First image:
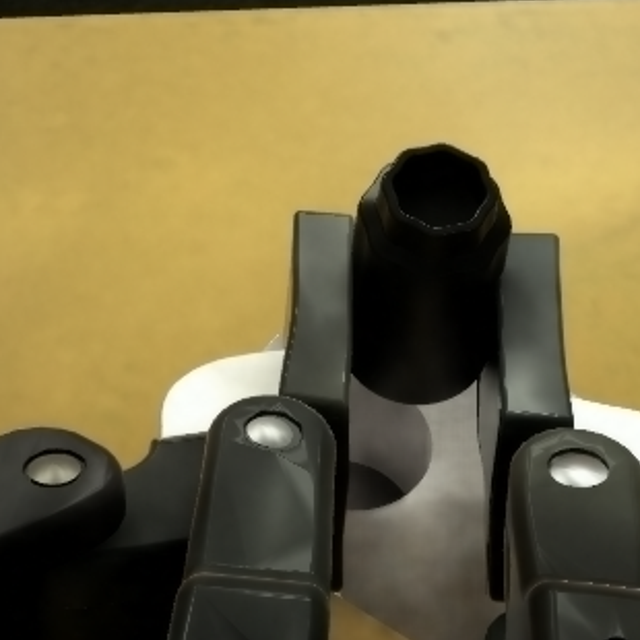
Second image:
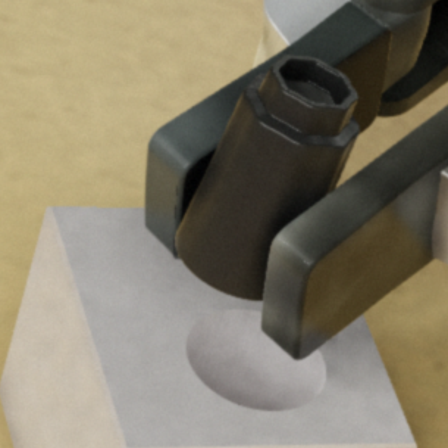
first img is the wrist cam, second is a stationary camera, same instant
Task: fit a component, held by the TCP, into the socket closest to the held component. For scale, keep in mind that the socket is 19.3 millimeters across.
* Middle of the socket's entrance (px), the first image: (350, 441)
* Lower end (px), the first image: (414, 340)
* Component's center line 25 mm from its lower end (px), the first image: (435, 212)
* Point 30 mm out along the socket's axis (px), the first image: (373, 272)
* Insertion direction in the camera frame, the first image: [-0.09, 0.68, 0.73]
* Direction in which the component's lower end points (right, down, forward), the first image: [-0.07, 0.58, 0.81]
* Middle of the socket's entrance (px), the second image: (256, 359)
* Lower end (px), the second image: (235, 259)
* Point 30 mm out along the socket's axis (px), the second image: (313, 191)
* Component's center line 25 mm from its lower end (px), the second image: (303, 107)
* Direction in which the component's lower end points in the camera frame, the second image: [-0.31, 0.76, 0.57]
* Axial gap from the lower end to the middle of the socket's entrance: 15.2 mm
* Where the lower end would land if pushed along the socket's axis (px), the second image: (208, 342)
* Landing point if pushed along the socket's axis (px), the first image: (400, 421)

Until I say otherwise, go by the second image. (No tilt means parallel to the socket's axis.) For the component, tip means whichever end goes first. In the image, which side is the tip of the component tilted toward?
Left

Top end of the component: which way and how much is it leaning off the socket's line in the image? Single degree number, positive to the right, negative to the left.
5°

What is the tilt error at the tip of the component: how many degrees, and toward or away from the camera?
6° toward the camera

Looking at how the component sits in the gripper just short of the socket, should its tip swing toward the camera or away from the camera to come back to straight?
Its tip should swing 6° away from the camera.

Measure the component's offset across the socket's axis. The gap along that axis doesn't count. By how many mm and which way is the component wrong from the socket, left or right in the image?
6.8 mm left

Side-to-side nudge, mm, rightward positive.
6.8 mm

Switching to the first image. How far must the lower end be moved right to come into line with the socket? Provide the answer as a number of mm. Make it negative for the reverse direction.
-5.5

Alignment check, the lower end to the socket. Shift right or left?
Left

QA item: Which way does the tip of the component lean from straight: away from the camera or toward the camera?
The tip leans 8° away from the camera.

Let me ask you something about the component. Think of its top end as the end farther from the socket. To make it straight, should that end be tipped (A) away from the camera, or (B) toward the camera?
A
